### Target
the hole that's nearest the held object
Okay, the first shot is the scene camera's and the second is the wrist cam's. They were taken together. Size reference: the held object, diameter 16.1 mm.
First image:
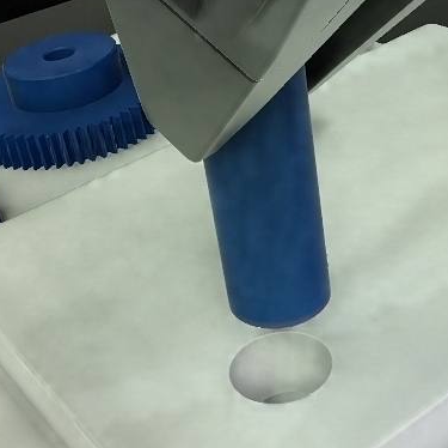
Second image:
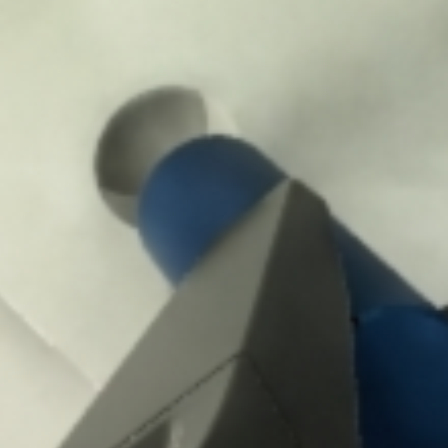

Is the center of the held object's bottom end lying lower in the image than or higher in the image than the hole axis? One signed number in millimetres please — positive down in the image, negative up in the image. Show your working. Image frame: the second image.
Leading end at [208, 207], hole at [168, 160]
Gap along the axis ≈ 12.8 mm
Pushed straight in, it lands at [178, 172]
Its miss has a component of 13.7 px down in the image
Scale that way ≈ 8.57 px/mm
Offset = 13.7 / 8.57 = 1.6 mm
=> 1.6

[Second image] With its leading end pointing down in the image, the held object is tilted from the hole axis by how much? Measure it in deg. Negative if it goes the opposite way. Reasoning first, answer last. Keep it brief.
Leading end at [208, 207]
30 mm back along its center line: [306, 313]
If it were straight, that would be at [299, 310]
The difference has a component of 4.6 px down in the image
At about 10.78 px/mm, that's 4.6 / 10.78 = 0.4 mm
Its back end leans asin(0.4 / 30) = 1° that way, so its leading end points up in the image
=> -1
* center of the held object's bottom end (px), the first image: [280, 298]
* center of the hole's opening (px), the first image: [280, 365]
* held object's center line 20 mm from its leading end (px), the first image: [263, 188]
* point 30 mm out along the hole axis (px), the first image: [253, 211]
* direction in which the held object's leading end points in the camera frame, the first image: [0.13, 0.87, 0.47]
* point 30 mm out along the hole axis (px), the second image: [246, 247]
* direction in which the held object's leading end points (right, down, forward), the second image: [-0.33, -0.13, 0.93]
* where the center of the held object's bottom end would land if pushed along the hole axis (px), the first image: [290, 360]

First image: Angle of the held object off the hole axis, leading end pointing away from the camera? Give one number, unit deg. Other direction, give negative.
-1

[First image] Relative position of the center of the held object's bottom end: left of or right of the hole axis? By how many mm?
1.8 mm right

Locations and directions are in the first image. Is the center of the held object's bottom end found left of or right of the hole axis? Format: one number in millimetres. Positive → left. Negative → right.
-1.8
